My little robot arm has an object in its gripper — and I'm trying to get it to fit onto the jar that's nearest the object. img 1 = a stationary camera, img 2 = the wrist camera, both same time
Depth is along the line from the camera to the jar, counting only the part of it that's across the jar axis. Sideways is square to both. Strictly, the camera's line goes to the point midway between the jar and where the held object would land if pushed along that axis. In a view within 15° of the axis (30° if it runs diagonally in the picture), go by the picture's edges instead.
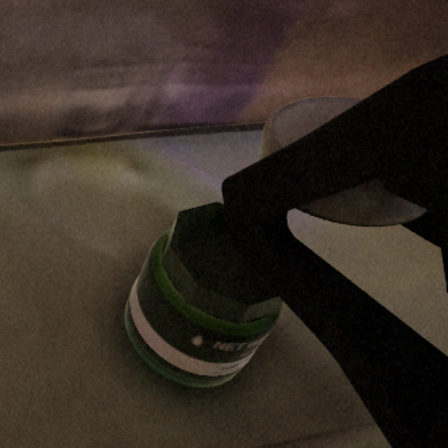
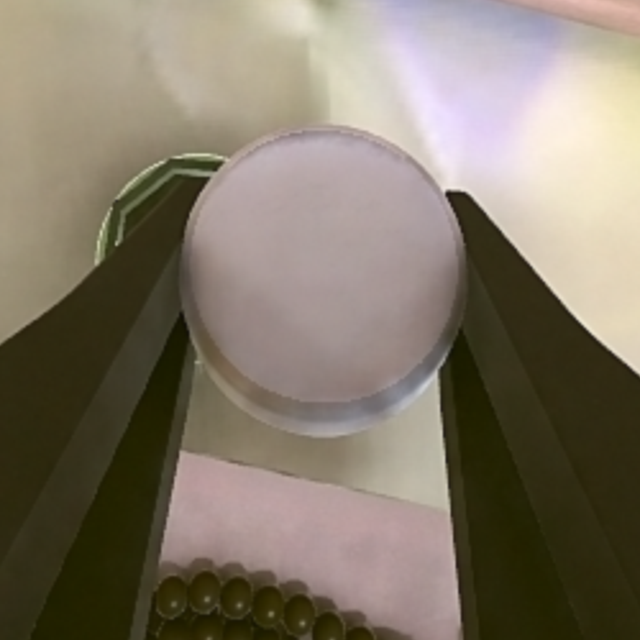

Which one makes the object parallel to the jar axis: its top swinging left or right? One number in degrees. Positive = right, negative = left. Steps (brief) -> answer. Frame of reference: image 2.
Bottom at [321, 280]
10 mm back along its center line: [324, 249]
If it were straight, that would be at [333, 278]
The difference has a component of 8.5 px left
At about 9.32 px/mm, that's 8.5 / 9.32 = 0.9 mm
Its top leans asin(0.9 / 10) = 5° that way, so its bottom points right
So: +5
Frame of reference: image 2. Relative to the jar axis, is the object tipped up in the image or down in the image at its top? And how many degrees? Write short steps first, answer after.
Bottom at [321, 280]
10 mm back along its center line: [324, 249]
If it were straight, that would be at [333, 278]
The difference has a component of 28.4 px up in the image
At about 10.02 px/mm, that's 28.4 / 10.02 = 2.8 mm
Its top leans asin(2.8 / 10) = 16° that way, so its bottom points down in the image
So: 16° up
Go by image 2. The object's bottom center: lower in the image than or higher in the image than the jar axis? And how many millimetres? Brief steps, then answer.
Bottom at [321, 280], jar at [195, 250]
Gap along the axis ≈ 21.0 mm
Pushed straight on, it lands at [301, 284]
Its miss has a component of 32.9 px down in the image
Scale that way ≈ 7.63 px/mm
Offset = 32.9 / 7.63 = 4.3 mm
So: 4.3 mm lower
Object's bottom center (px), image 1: [343, 176]
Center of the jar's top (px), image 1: [232, 250]
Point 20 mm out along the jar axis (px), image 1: [271, 183]
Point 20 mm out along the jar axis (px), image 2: [193, 240]
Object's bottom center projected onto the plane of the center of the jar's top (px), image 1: [298, 245]
